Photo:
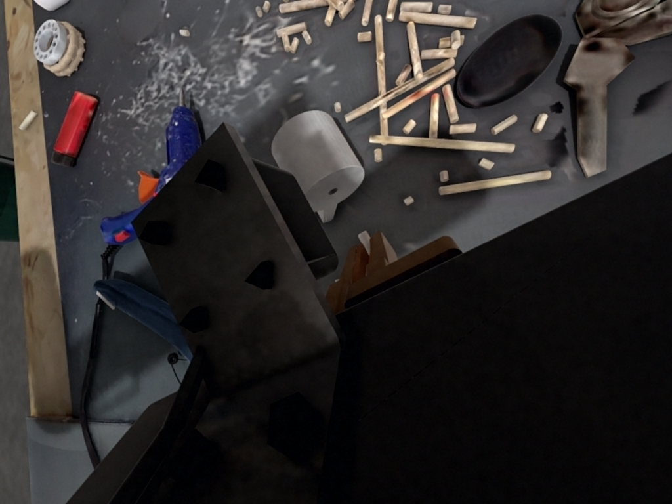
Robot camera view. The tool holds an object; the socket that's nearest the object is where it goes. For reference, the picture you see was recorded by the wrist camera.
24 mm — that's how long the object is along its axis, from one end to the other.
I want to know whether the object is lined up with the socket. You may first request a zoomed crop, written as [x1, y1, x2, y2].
[280, 160, 380, 260]
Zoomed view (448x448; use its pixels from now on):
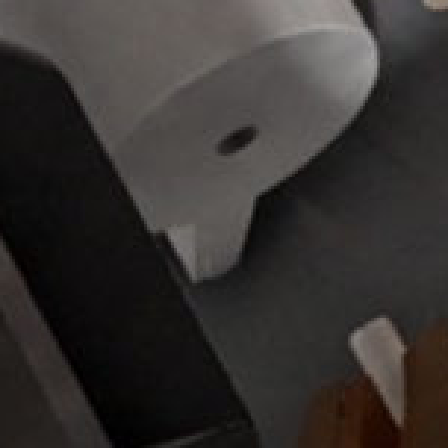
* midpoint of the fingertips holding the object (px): [412, 405]
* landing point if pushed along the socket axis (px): [243, 112]

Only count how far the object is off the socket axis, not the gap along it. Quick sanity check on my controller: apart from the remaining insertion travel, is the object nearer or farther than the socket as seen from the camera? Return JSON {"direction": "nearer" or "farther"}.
{"direction": "nearer"}

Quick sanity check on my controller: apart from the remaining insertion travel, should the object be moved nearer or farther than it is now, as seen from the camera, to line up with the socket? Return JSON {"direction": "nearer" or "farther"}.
{"direction": "farther"}
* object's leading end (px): [367, 328]
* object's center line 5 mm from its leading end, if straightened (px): [390, 367]
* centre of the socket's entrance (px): [237, 141]
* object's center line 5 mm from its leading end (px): [389, 368]
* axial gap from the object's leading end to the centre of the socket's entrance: 29 mm
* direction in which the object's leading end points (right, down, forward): [-0.45, -0.88, 0.16]
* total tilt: 1.8°
